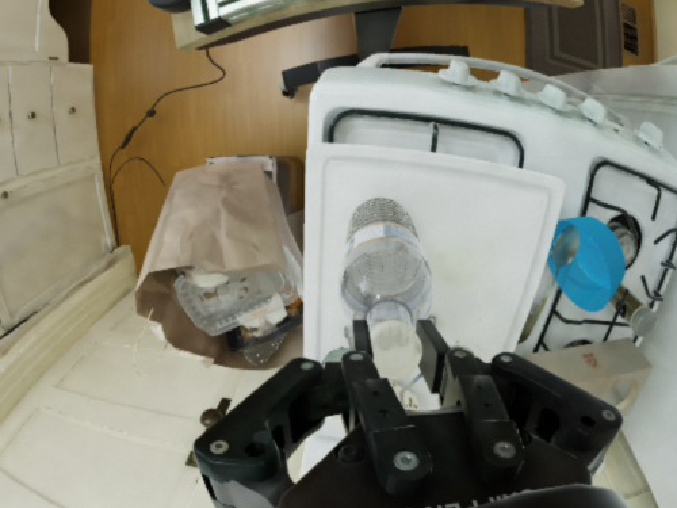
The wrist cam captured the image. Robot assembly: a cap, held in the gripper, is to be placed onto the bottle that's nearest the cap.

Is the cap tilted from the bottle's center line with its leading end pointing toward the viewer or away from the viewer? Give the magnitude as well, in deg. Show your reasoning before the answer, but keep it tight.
Leading end at (391, 346)
10 mm back along its center line: (394, 351)
If it were straight, that would be at (392, 359)
The difference has a component of 6.3 px toward the viewer
At about 1.6 px/mm, that's 6.3 / 1.6 = 3.9 mm
Its back end leans asin(3.9 / 10) = 23° that way, so its leading end points away from the viewer
Final answer: away, 23°
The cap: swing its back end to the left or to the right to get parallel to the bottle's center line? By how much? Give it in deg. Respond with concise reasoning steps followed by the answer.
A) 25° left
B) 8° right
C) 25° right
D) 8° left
Leading end at (391, 346)
10 mm back along its center line: (394, 351)
If it were straight, that would be at (392, 359)
The difference has a component of 3.0 px to the right
At about 2.07 px/mm, that's 3.0 / 2.07 = 1.4 mm
Its back end leans asin(1.4 / 10) = 8° that way, so its leading end points to the left
Final answer: D
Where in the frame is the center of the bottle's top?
(389, 332)
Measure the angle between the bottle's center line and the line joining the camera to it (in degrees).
35°
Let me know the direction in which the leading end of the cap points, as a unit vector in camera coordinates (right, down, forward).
[-0.01, -0.11, 0.99]
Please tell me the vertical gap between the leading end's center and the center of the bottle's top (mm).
12.4 mm
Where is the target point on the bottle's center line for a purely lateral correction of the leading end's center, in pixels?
(390, 346)
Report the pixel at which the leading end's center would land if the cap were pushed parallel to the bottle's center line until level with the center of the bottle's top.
(390, 332)
